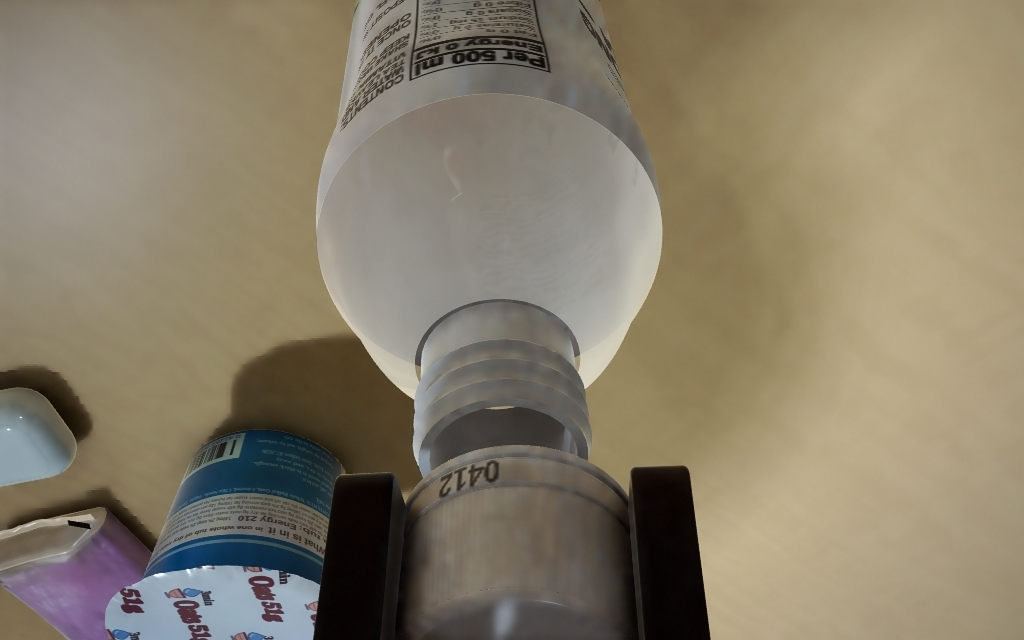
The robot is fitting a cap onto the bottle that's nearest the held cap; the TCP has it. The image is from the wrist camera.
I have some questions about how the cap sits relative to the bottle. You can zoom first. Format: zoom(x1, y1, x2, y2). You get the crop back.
zoom(310, 280, 670, 640)
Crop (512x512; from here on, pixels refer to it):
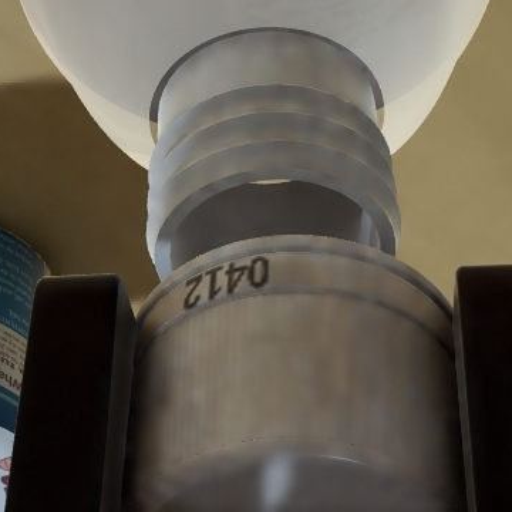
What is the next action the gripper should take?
Swing the cap's rear end 4° right and 5° farther from the camera, pivoting on its leading end. Move the cap 1.5 mm left. Then push it straight on.
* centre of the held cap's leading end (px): [297, 358]
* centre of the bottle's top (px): [275, 255]
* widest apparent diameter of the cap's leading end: 338 px
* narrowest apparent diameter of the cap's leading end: 235 px
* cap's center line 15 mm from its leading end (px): [295, 486]
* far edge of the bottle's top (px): [281, 333]
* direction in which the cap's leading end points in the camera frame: [0.02, -0.57, 0.82]
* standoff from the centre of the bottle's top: 13.3 mm
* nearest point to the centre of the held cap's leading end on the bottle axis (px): [281, 358]
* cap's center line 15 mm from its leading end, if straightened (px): [307, 495]
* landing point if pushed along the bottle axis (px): [290, 255]
